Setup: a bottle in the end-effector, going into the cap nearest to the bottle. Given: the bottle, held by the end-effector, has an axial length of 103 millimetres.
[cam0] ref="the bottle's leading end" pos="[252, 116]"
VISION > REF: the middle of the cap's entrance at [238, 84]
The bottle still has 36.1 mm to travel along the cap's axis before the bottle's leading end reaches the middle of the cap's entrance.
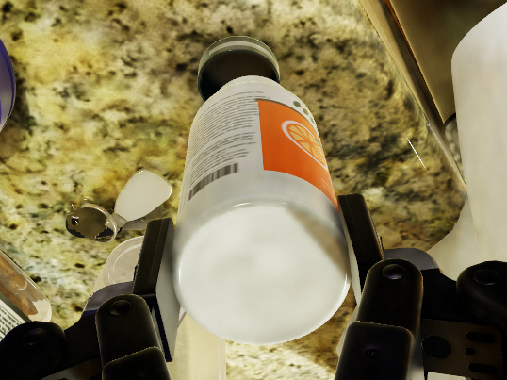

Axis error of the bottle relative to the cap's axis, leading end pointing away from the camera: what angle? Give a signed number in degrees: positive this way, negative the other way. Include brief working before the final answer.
If it were straight, the bottle would be seen about 37° from end-on
It's seen about 25° from end-on
Its back end leans 37 - 25 = 12° closer to the camera, so its leading end points farther from the camera
Final answer: 12

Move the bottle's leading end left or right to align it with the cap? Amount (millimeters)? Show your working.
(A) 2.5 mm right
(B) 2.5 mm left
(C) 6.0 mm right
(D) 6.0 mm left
Leading end at [252, 116], cap at [238, 84]
Gap along the axis ≈ 36.1 mm
Pushed straight in, it lands at [251, 69]
Its miss has a component of 12.7 px right
Scale that way ≈ 2.1 px/mm
Offset = 12.7 / 2.1 = 6.0 mm
Final answer: D

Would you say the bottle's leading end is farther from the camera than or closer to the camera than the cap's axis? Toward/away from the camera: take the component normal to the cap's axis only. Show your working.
Leading end at [252, 116], cap at [238, 84]
Gap along the axis ≈ 36.1 mm
Pushed straight in, it lands at [251, 69]
Its miss has a component of 14.8 px closer to the camera
Scale that way ≈ 1.75 px/mm
Offset = 14.8 / 1.75 = 8.5 mm
Final answer: closer
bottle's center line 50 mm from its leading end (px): [255, 176]
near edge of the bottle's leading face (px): [251, 75]
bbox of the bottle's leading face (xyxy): [208, 75, 295, 154]
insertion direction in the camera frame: [0.02, -0.55, 0.84]
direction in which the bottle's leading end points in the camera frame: [0.01, -0.36, 0.93]
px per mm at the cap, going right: 2.1
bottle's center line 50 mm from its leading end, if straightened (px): [254, 200]
